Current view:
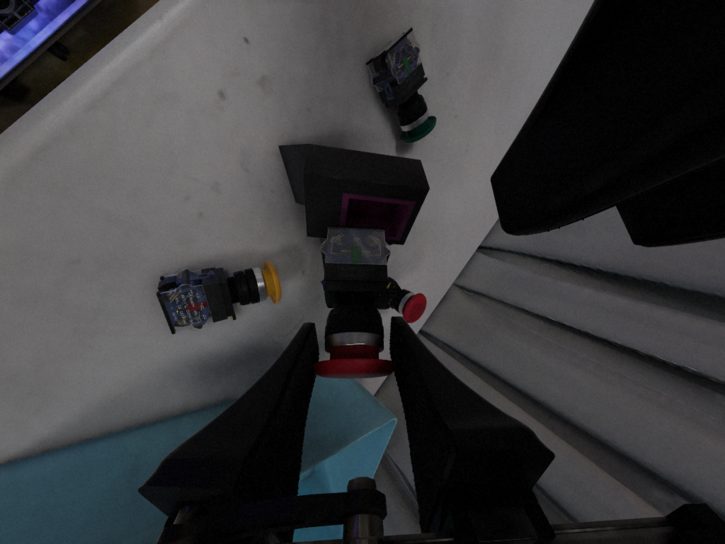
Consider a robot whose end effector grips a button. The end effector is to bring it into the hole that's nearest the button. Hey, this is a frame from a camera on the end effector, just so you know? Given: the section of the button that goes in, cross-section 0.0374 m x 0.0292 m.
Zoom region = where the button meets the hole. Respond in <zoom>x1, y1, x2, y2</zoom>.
<zoom>240, 170, 550, 480</zoom>
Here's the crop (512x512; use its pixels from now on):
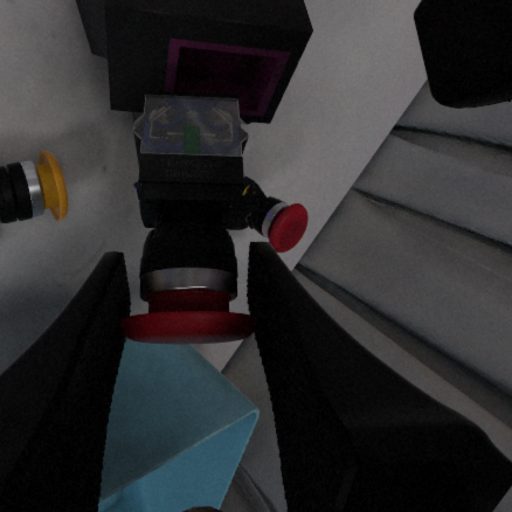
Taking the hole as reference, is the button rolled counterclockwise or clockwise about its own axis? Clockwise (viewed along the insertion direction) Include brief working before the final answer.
Across its leading end, its midline runs from (146, 115) to (233, 119)
Matched to the hole, that would run from (146, 113) to (232, 121)
So it's rolled about 5° counterclockwise
=> counterclockwise
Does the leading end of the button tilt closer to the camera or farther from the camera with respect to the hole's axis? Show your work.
If it were straight, the button would be seen about 48° from end-on
It's seen about 54° from end-on
Its tail end leans 54 - 48 = 6° farther from the camera, so its leading end points closer to the camera
=> closer
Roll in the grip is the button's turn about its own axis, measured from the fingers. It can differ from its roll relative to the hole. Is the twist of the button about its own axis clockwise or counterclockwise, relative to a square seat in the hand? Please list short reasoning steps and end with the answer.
Across its leading end, its midline runs from (146, 115) to (233, 119)
Square in the fingers, that would run from (146, 118) to (233, 116)
So it's rolled about 6° clockwise
=> clockwise
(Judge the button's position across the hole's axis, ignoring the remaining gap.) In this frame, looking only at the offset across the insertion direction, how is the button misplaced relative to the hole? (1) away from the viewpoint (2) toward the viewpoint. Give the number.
2
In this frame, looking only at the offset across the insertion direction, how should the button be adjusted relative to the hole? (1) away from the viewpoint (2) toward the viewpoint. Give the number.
1
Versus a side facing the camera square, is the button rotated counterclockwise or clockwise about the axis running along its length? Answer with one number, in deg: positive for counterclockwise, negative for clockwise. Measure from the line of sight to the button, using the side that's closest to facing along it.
-2
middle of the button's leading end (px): (190, 117)
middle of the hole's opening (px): (222, 82)
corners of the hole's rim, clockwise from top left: (179, 46), (278, 57), (256, 111), (172, 103)
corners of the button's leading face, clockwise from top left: (143, 89), (239, 94), (228, 139), (148, 136)
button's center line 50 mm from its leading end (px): (188, 248)
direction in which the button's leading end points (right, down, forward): [-0.01, -0.88, 0.47]
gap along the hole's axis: 21.2 mm
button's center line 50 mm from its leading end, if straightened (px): (192, 241)
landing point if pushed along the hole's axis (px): (189, 78)
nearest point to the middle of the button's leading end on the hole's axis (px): (225, 120)
